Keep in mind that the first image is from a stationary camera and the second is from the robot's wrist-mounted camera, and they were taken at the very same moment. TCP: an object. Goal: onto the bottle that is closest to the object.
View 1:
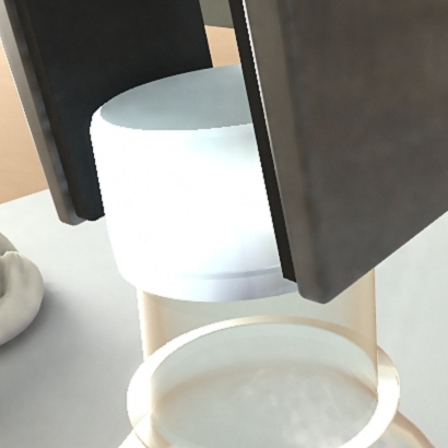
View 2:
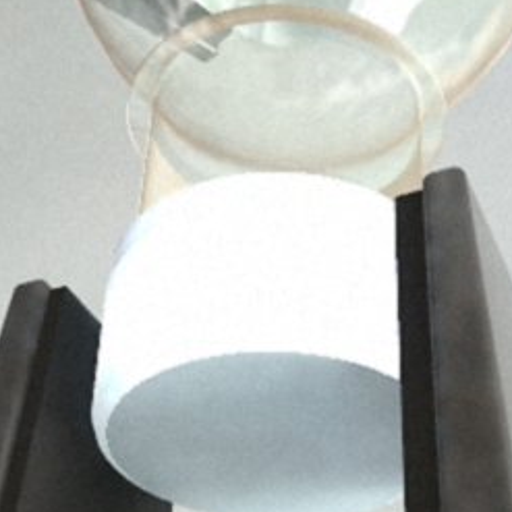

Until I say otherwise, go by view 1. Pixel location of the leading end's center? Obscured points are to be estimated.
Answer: [252, 236]
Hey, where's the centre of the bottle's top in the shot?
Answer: [254, 259]
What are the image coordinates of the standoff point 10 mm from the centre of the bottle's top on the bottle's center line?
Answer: [249, 191]
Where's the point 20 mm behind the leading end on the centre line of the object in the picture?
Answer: [232, 94]
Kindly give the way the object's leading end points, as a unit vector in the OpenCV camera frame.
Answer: [0.12, 0.94, 0.31]
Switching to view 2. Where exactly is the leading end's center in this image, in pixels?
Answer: [278, 283]
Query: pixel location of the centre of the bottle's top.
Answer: [278, 257]
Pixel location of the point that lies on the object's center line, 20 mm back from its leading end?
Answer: [274, 441]
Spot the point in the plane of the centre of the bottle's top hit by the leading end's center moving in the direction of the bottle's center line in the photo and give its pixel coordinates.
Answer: [279, 258]
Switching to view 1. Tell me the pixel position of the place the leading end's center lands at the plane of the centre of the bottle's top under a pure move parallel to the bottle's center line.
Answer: [254, 259]
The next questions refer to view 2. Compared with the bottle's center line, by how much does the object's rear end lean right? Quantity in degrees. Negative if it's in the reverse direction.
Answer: +2
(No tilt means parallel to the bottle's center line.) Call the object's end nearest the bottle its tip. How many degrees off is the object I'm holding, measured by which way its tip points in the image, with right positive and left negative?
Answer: -2°
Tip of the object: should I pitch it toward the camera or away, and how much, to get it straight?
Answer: Toward, 3°
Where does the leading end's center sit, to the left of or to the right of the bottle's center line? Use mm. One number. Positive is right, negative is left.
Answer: +0.2
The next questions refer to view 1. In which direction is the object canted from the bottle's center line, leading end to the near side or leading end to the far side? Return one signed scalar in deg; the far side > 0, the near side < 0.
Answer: 0
